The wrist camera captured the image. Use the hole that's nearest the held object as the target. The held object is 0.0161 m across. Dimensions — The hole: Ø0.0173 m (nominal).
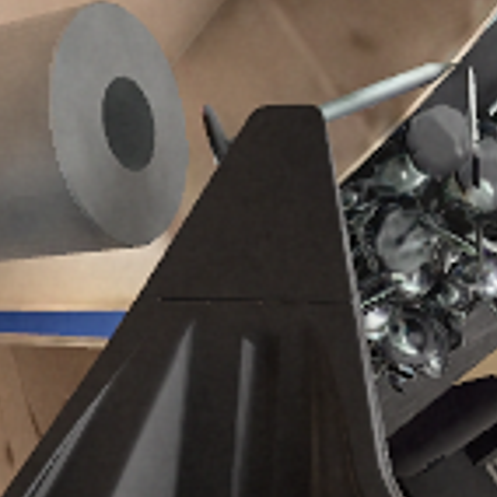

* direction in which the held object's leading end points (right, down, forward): [-0.93, 0.35, 0.04]
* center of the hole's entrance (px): [130, 123]
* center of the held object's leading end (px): [215, 154]
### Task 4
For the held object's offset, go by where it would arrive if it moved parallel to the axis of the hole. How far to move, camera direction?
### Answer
8.6 mm away from the camera.
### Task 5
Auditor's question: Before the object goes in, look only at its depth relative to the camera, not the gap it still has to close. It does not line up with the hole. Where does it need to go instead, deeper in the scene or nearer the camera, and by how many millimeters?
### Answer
Deeper in the scene, 8.6 mm
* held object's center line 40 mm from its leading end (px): [453, 64]
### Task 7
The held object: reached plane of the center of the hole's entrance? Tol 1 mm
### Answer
no
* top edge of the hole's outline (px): [122, 75]
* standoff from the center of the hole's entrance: 19.4 mm
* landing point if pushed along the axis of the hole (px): [110, 169]
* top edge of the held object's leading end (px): [196, 106]
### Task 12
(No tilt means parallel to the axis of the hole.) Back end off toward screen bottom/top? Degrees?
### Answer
Toward screen top, 12°
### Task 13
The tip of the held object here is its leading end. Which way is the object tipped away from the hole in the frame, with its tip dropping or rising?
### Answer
dropping
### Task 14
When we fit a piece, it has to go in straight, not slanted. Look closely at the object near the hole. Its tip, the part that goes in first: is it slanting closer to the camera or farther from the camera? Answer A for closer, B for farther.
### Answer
A
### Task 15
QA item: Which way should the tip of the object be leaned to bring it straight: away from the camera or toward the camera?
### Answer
The tip should be leaned 18° away from the camera.
